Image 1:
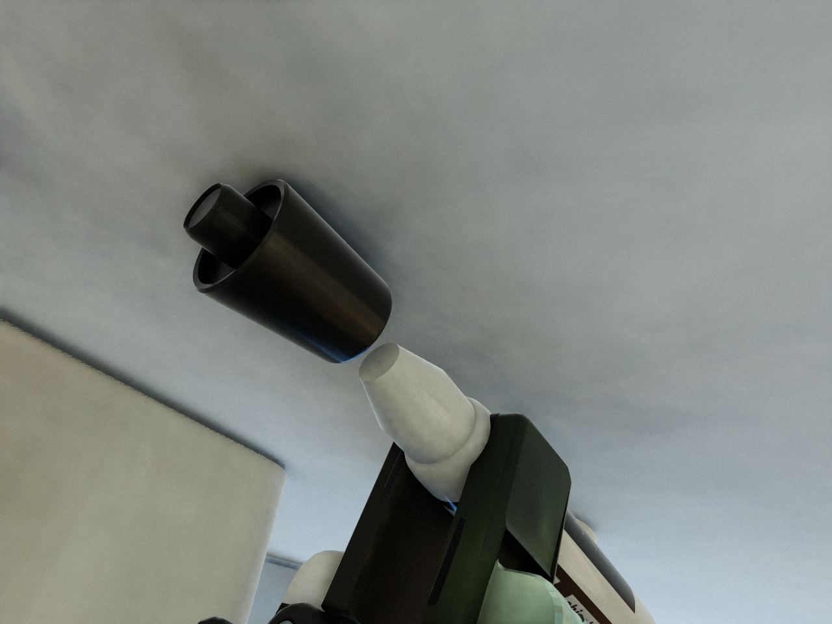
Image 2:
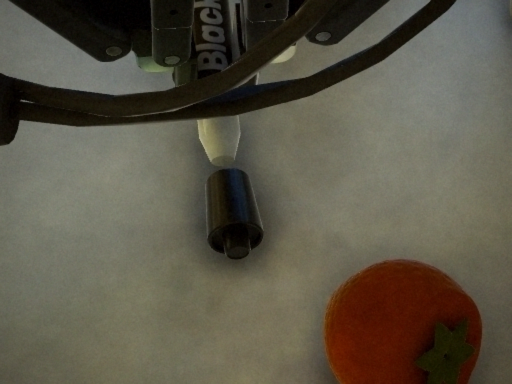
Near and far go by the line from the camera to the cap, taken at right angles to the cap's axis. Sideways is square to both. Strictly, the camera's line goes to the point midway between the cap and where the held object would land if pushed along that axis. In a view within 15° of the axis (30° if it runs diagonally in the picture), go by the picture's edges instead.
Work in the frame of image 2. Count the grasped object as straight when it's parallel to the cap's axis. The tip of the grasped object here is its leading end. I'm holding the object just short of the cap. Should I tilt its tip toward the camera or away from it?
Toward the camera.
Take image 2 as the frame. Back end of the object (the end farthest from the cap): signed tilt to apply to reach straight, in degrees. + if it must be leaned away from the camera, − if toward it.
12°
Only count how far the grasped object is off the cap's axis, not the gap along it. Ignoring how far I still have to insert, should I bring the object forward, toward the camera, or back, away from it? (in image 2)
I should bring it back.
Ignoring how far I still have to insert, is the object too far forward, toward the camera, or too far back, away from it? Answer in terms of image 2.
It's too far forward.
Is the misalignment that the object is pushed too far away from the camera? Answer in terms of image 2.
No
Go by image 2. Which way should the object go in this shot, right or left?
It should go right.
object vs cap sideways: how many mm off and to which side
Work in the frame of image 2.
0.6 mm, left
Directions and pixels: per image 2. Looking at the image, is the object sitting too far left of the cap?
Yes
